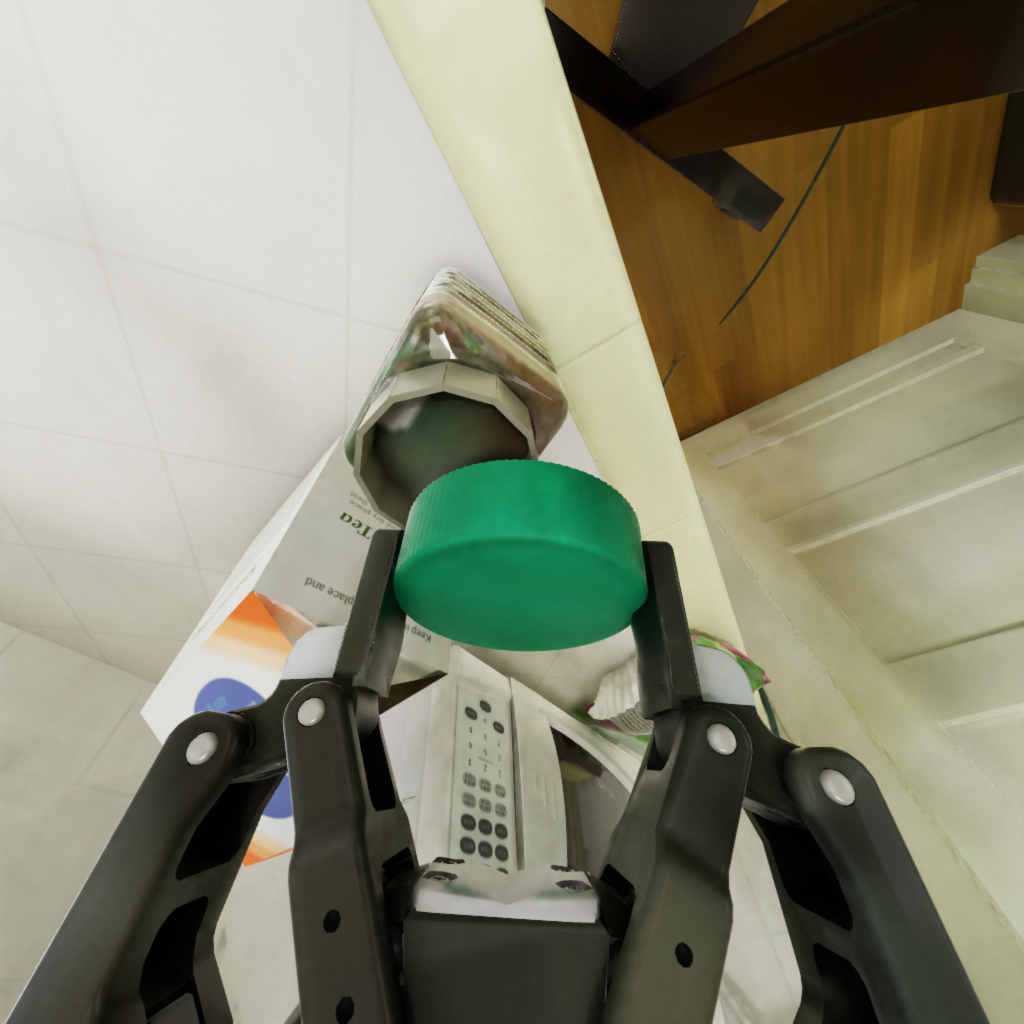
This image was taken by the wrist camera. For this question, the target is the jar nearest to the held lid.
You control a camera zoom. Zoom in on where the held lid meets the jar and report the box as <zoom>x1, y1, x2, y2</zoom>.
<zoom>270, 200, 780, 710</zoom>
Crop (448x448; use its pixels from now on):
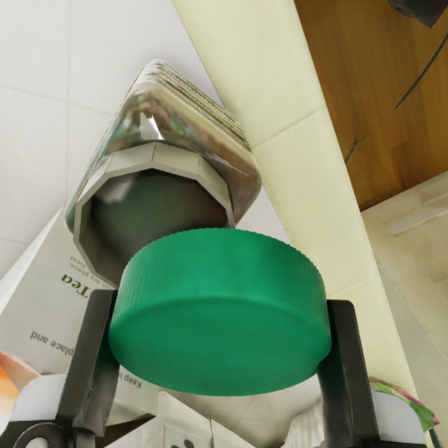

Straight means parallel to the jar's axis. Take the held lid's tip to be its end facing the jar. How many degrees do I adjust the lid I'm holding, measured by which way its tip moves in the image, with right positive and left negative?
-6°

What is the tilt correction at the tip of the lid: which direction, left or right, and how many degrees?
Left, 6°

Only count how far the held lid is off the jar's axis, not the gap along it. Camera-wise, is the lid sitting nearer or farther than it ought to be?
farther

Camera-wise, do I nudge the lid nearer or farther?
nearer

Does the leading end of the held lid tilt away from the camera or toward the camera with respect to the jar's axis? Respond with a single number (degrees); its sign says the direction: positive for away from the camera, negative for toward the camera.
-12

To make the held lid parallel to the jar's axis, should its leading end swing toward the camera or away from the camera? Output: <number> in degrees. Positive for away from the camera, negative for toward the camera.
12

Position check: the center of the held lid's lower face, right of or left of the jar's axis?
right
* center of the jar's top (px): (157, 241)
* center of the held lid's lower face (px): (221, 299)
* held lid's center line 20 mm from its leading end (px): (218, 354)
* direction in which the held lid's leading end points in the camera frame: [0.06, -0.78, 0.63]
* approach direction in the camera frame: [-0.05, -0.63, 0.77]
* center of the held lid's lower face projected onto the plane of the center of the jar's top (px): (217, 260)
